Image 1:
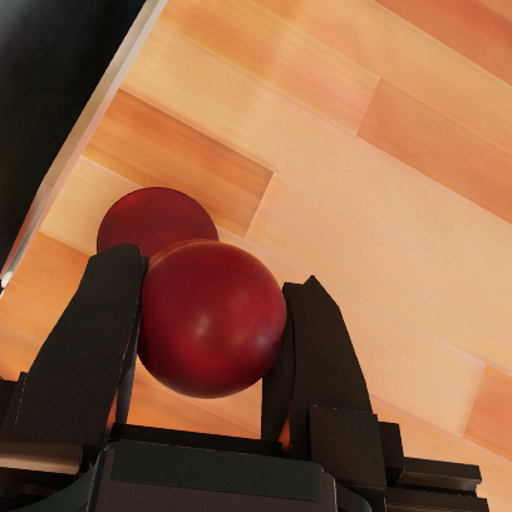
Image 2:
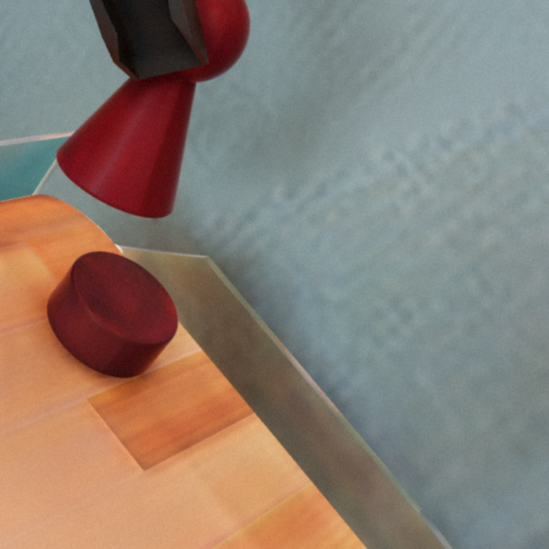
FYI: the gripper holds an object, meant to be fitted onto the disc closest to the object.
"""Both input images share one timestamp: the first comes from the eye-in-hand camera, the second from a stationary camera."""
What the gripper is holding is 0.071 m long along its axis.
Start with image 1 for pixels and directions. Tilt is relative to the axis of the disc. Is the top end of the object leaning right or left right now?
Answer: Left
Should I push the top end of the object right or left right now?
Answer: Right
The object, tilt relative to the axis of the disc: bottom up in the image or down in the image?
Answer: Up
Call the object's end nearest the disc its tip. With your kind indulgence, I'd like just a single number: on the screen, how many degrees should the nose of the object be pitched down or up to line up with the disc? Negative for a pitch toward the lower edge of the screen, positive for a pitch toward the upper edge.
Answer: -9°
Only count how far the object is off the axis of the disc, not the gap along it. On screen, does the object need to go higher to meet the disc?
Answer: Yes
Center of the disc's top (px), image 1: (160, 245)
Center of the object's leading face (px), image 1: (200, 310)
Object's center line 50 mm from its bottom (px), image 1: (209, 318)
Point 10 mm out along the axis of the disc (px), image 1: (165, 239)
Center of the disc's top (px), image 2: (126, 296)
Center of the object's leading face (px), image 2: (114, 183)
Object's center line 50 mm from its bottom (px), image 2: (189, 39)
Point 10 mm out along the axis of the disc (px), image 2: (143, 276)
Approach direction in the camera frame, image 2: [-0.58, 0.65, 0.50]
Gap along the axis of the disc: 35 mm
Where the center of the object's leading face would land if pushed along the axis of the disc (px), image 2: (58, 258)
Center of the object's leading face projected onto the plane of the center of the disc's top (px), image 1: (176, 322)
